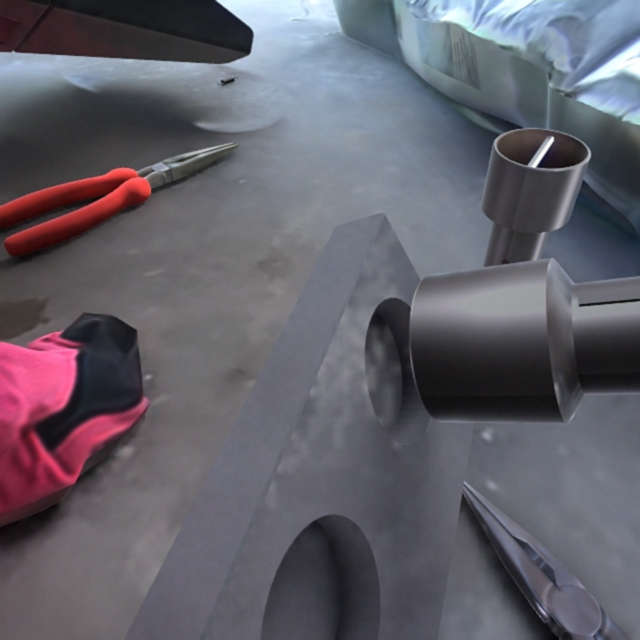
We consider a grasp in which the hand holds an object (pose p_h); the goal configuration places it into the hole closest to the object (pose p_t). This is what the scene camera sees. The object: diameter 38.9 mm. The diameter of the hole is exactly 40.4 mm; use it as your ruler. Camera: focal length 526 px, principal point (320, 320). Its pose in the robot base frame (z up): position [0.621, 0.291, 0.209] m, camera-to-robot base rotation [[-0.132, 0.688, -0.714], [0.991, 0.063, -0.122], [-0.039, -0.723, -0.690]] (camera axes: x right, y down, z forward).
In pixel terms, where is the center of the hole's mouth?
(403, 369)

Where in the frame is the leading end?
(436, 347)

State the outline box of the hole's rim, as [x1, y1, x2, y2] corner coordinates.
[364, 297, 434, 445]

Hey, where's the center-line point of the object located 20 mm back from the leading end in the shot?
(515, 342)

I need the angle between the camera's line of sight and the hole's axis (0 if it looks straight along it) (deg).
63

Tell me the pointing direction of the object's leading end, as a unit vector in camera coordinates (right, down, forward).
[-0.85, 0.09, 0.52]

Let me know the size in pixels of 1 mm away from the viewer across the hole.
1.7

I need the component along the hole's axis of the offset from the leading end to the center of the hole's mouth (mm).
10

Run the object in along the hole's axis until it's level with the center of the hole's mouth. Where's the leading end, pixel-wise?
(401, 351)

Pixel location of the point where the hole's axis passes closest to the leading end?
(438, 366)

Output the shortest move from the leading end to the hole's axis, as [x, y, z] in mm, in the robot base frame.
[4.0, 0.7, -3.0]

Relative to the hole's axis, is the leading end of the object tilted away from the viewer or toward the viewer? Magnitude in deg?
4 degrees toward

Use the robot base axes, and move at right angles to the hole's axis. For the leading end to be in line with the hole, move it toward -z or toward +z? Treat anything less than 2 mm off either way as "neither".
-z

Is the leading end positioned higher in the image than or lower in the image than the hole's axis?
Higher

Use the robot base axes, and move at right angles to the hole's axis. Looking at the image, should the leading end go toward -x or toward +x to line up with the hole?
+x

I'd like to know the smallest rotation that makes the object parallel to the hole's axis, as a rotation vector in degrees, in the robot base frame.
[5, -1, -1]

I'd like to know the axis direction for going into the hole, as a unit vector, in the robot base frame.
[-0.21, -0.86, -0.47]

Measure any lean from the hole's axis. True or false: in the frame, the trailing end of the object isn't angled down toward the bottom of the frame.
False

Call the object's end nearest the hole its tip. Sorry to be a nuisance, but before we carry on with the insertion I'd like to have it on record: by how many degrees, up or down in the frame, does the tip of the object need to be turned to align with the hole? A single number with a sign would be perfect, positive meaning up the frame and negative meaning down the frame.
-3°
